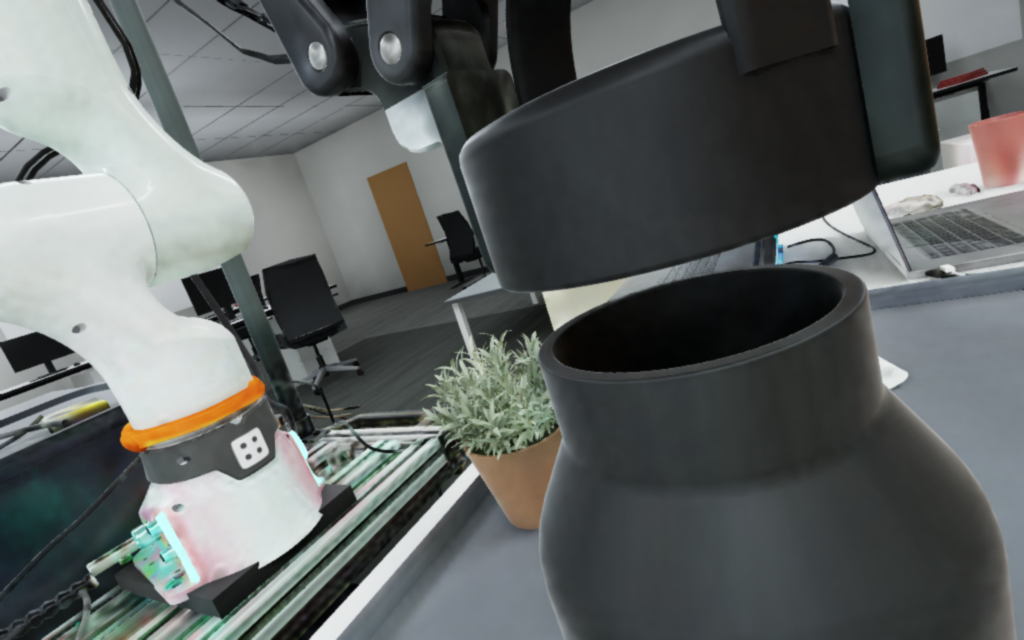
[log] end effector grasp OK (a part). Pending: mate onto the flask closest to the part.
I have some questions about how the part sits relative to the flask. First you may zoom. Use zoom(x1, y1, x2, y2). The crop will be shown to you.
zoom(474, 0, 1024, 550)
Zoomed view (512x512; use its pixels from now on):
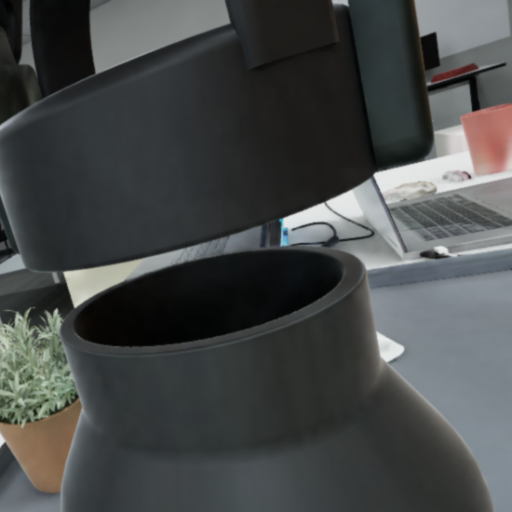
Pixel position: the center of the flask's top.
[195, 291]
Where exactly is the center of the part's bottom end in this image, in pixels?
[181, 216]
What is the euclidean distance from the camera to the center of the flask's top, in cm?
9.4 cm
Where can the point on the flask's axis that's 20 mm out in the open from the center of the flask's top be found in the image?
[168, 183]
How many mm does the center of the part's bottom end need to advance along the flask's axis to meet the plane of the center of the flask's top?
13 mm
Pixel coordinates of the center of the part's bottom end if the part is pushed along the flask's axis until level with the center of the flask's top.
[198, 285]
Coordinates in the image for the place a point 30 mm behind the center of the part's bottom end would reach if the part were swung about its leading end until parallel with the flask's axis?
[138, 45]
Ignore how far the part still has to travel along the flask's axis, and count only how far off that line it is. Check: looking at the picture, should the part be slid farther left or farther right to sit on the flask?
Farther left
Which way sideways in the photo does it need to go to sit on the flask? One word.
left
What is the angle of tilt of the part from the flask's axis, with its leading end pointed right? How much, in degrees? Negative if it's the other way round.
1
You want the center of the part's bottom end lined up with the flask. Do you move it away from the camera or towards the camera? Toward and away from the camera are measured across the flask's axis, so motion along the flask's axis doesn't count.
Towards
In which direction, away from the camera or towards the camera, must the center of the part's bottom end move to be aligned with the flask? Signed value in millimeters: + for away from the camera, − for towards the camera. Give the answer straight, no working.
-3
